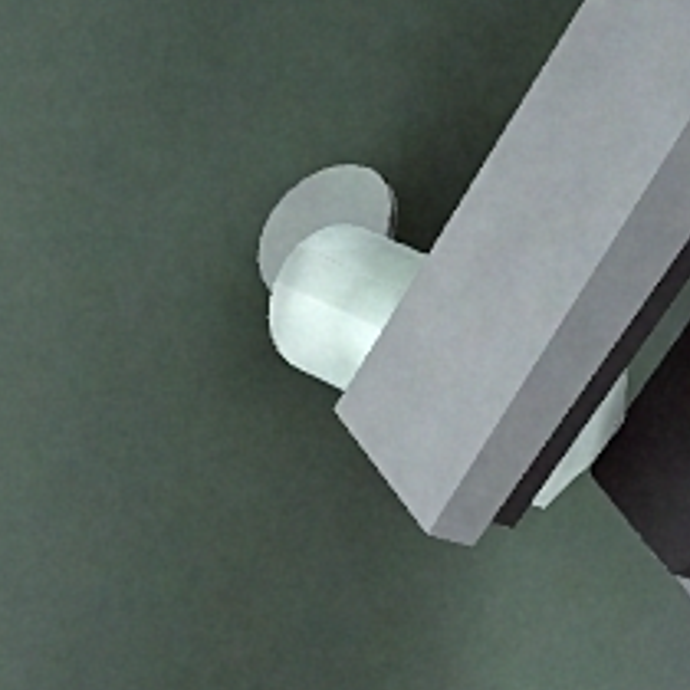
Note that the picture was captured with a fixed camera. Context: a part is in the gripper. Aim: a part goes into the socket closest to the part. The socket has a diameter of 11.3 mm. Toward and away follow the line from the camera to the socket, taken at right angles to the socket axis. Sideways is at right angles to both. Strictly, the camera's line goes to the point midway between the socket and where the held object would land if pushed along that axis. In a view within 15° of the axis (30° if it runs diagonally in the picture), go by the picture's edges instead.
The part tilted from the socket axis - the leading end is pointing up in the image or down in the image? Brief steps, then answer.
Leading end at x=326, y=296
10 mm back along its center line: x=411, y=335
If it were straight, that would be at x=396, y=366
The difference has a component of 33.1 px up in the image
At about 14.46 px/mm, that's 33.1 / 14.46 = 2.3 mm
Its rear end leans asin(2.3 / 10) = 13° that way, so its leading end points down in the image
=> Down
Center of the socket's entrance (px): x=327, y=234
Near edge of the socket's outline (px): x=285, y=192
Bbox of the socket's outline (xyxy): [257, 164, 396, 303]
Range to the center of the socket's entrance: 30.3 cm
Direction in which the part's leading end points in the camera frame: [-0.56, -0.25, 0.79]
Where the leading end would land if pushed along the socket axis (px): x=311, y=281
